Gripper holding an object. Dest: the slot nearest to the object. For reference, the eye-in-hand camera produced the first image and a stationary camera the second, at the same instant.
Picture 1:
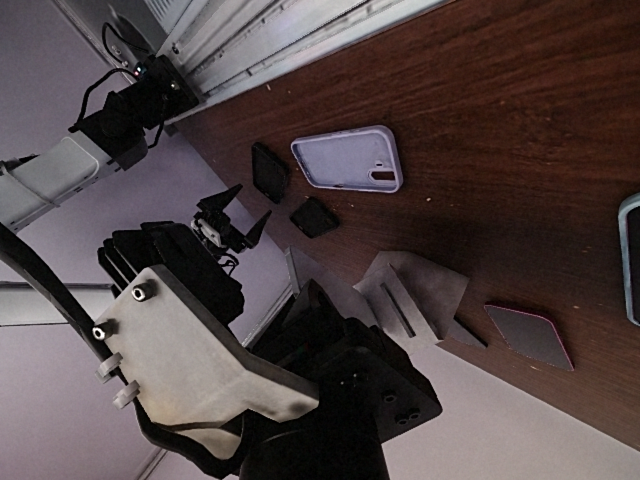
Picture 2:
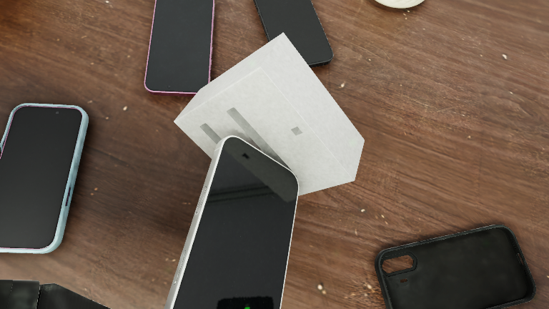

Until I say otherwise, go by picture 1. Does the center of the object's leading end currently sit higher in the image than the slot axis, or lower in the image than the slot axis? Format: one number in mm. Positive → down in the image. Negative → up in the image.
-3.1
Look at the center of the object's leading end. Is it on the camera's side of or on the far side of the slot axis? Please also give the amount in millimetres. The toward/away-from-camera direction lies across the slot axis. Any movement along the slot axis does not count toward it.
Far side, 2.4 mm
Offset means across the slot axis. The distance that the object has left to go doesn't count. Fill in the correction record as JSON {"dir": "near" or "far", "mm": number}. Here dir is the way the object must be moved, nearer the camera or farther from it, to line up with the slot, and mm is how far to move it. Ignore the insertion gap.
{"dir": "near", "mm": 2.4}
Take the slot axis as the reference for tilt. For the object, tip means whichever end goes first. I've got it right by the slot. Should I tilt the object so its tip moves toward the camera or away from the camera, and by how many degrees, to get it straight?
Tip away from the camera, 8°
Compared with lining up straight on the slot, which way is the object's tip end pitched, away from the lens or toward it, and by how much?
Toward the lens, 8°
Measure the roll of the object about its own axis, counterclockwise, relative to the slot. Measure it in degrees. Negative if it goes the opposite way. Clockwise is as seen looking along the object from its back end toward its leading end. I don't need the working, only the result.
4
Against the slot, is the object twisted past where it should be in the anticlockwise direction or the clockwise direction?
anticlockwise
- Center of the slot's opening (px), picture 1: [374, 320]
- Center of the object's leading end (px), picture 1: [371, 317]
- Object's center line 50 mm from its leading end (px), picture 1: [350, 304]
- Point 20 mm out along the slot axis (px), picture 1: [368, 319]
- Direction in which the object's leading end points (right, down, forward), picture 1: [0.62, 0.50, 0.61]
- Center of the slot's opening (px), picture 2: [263, 145]
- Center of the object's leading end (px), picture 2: [263, 155]
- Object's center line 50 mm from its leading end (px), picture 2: [248, 219]
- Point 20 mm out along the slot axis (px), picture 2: [253, 164]
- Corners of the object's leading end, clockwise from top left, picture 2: [228, 137], [235, 133], [295, 172], [288, 175]
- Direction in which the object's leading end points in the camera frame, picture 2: [0.17, -0.82, 0.55]
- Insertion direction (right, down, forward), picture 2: [0.33, -0.68, 0.65]
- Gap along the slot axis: 7.1 mm
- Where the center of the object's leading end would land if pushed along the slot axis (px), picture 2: [266, 149]
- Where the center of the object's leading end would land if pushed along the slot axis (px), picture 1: [373, 317]
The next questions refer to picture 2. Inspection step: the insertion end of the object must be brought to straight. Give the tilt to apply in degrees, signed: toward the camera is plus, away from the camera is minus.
-7°
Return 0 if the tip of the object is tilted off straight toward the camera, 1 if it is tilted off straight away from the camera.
0
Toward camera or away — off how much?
1.8 mm away from the camera.
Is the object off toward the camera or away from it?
away
